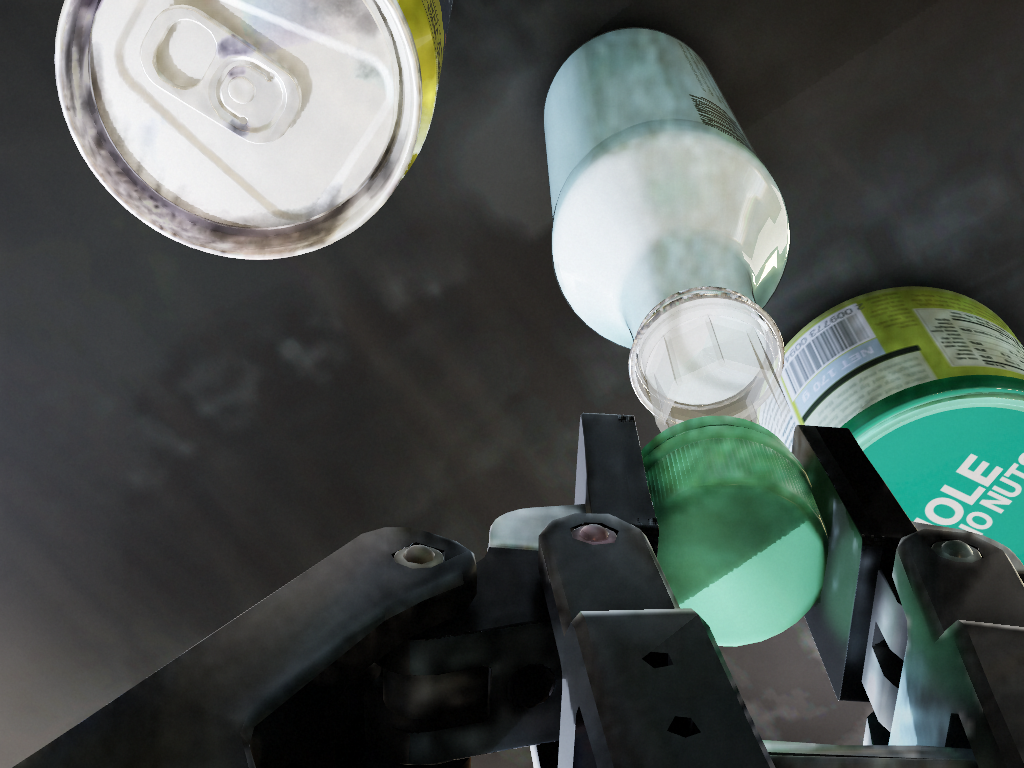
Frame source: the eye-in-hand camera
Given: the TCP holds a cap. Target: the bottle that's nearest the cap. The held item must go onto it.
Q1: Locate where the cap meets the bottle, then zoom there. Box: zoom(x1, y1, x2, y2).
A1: zoom(540, 300, 950, 710)
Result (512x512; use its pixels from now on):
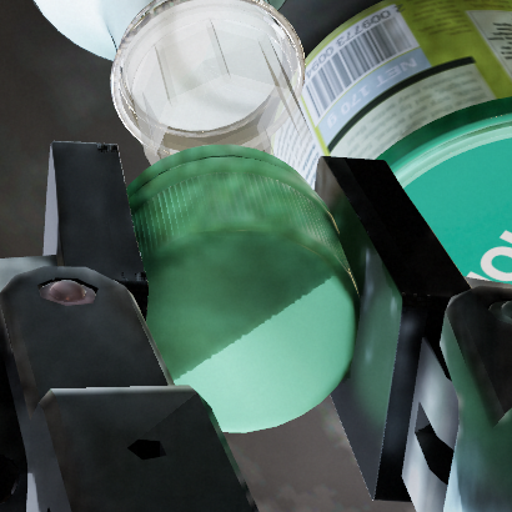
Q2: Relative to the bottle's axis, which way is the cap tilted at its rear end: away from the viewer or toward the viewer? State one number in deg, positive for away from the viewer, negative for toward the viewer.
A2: -7
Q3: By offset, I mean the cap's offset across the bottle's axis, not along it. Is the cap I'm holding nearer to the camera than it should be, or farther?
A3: It's nearer than it should be.
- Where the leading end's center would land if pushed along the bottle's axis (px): (188, 141)
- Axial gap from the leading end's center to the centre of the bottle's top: 22 mm
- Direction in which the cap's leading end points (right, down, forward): [0.02, -0.40, 0.92]
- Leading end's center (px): (215, 243)
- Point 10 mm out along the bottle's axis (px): (242, 190)
